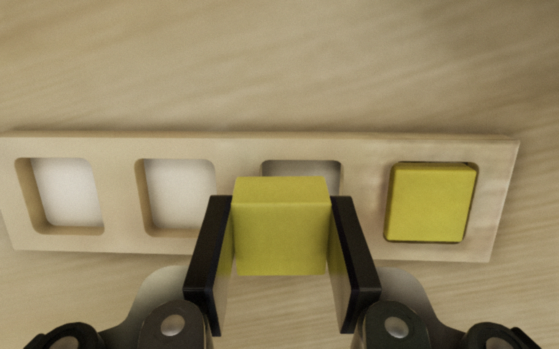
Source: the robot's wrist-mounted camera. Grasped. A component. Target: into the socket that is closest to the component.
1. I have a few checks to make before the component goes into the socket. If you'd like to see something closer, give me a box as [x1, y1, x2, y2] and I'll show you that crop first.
[190, 60, 420, 290]
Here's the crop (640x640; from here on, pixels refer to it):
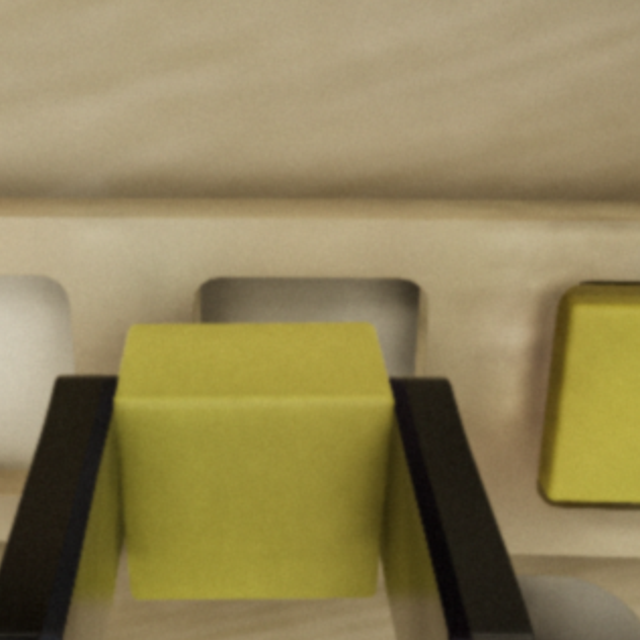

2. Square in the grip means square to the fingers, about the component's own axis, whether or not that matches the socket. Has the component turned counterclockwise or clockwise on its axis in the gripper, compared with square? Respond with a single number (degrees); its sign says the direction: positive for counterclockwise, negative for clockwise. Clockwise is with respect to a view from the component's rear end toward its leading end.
1

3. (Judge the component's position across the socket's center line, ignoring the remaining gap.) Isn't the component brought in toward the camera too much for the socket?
Yes

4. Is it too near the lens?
Yes

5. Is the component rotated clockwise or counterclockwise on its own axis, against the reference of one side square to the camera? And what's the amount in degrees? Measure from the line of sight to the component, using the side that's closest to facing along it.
1 degree clockwise

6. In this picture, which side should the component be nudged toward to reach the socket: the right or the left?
It should be nudged toward the right.

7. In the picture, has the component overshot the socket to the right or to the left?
It has overshot to the left.

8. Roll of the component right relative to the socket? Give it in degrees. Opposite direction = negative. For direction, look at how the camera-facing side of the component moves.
1

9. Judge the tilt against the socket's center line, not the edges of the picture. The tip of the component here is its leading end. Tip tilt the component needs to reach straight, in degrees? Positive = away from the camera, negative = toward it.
+10°

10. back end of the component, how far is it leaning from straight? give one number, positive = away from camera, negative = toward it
+10°
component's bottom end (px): (252, 419)
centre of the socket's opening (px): (307, 395)
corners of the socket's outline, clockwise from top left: (191, 276), (429, 278), (415, 505), (198, 500)
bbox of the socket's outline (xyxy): [191, 276, 429, 505]
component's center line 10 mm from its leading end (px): (252, 467)
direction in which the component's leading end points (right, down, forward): [-0.01, -0.49, 0.87]
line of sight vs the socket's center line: 24 degrees
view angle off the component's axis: 36 degrees
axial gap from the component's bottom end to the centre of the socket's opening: 13.5 mm
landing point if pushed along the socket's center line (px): (257, 378)
